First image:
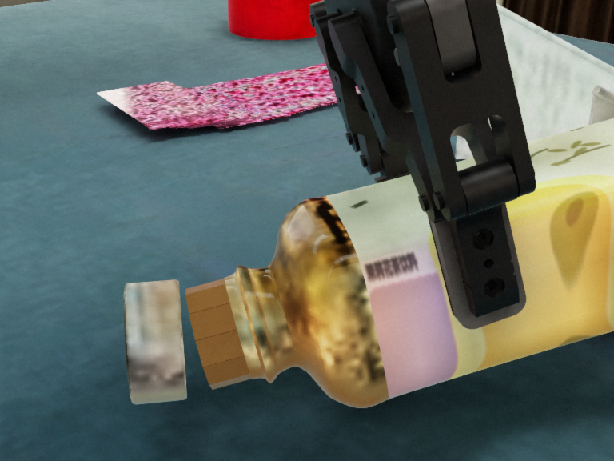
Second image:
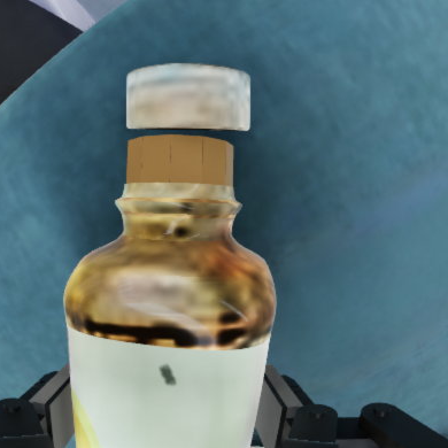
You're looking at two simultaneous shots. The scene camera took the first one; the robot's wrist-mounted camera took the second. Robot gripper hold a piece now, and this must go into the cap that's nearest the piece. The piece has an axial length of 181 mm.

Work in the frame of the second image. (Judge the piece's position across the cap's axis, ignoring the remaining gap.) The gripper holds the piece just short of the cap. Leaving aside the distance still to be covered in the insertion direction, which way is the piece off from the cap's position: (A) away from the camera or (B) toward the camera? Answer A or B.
B

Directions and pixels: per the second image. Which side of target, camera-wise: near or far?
Near.

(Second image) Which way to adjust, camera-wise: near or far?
Far.

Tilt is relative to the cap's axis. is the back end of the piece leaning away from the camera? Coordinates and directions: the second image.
no

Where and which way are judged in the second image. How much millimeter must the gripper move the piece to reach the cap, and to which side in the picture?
2.5 mm to the right

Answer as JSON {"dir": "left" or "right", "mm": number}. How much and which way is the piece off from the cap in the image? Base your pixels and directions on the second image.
{"dir": "left", "mm": 2.5}

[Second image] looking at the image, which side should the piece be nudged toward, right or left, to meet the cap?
right
